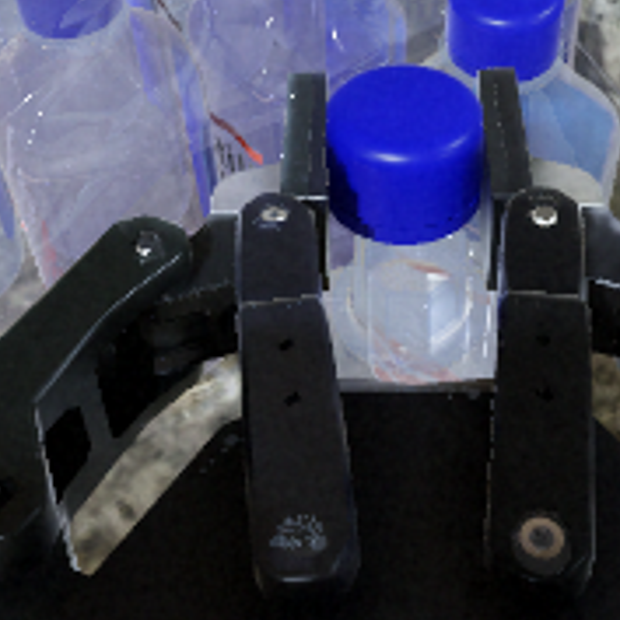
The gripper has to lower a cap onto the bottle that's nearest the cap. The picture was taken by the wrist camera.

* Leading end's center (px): (402,190)
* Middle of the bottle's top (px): (411,249)
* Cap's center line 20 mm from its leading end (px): (404,105)
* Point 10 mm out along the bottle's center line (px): (411,217)
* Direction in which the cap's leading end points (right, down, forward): [0.01, 0.82, 0.57]
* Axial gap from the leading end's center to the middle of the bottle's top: 18 mm
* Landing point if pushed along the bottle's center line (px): (402,248)
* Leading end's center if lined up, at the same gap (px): (412,191)
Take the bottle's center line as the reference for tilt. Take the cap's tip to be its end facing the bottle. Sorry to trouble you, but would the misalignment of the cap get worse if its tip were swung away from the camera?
No
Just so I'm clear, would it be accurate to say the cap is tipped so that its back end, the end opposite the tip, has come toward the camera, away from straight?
No
